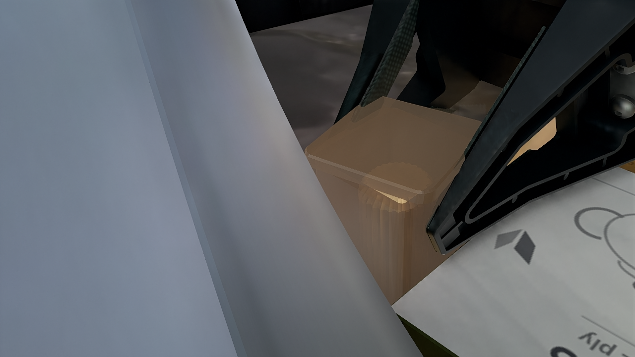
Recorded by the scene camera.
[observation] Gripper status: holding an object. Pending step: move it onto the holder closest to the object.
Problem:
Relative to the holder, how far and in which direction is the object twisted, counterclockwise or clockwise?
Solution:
It's twisted 12° counterclockwise.

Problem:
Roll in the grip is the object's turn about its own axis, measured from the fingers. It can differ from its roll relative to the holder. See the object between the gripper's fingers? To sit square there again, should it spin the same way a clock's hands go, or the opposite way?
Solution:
It should spin the same way as a clock's hands, by 12°.

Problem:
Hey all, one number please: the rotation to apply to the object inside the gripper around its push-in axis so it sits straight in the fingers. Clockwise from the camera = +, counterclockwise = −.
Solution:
12°
